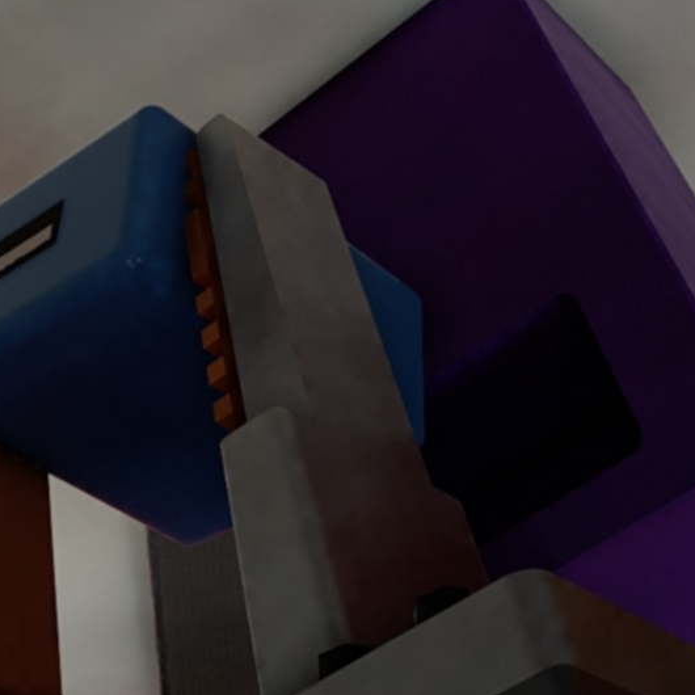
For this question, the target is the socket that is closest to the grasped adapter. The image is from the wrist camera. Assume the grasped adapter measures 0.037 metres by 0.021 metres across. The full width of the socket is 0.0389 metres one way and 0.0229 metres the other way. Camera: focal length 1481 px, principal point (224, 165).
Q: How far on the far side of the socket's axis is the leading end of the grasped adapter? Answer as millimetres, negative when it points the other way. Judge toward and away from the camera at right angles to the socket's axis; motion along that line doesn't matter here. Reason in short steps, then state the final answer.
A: Leading end at (311, 430), socket at (468, 450)
Gap along the axis ≈ 12.4 mm
Pushed straight in, it lands at (373, 466)
Its miss has a component of 74.0 px away from the camera
Scale that way ≈ 6.6 px/mm
Offset = 74.0 / 6.6 = 11.2 mm
=> 11.2
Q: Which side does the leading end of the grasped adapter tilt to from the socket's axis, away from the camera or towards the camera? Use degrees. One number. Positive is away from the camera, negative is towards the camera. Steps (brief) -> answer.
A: Leading end at (311, 430)
30 mm back along its center line: (120, 311)
If it were straight, that would be at (136, 329)
The difference has a component of 25.2 px away from the camera
At about 5.85 px/mm, that's 25.2 / 5.85 = 4.3 mm
Its back end leans asin(4.3 / 30) = 8° that way, so its leading end points towards the camera
=> -8
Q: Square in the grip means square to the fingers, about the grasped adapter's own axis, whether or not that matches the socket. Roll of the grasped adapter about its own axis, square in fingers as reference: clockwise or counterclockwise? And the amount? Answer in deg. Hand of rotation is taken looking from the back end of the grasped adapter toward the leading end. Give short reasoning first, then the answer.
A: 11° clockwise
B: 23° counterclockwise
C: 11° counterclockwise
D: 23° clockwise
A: Across its leading end, its midline runs from (308, 505) to (314, 360)
Square in the fingers, that would run from (321, 499) to (302, 367)
So it's rolled about 11° clockwise
=> A
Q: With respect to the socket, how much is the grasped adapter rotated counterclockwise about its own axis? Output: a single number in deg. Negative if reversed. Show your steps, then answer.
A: Across its leading end, its midline runs from (308, 505) to (314, 360)
Matched to the socket, that would run from (324, 496) to (299, 369)
So it's rolled about 14° clockwise
=> -14
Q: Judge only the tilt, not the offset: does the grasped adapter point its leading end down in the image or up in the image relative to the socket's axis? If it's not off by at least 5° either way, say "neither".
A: neither
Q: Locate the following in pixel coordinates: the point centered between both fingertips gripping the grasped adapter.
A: (107, 283)
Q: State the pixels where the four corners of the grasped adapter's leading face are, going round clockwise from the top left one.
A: (210, 411), (429, 303), (433, 453), (198, 551)
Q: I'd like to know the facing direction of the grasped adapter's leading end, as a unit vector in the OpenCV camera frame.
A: [0.71, 0.51, 0.49]
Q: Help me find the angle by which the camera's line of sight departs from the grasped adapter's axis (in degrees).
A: 52°
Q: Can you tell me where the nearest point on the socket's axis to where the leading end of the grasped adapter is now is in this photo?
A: (407, 412)
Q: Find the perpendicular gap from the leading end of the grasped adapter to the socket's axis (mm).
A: 13.4 mm
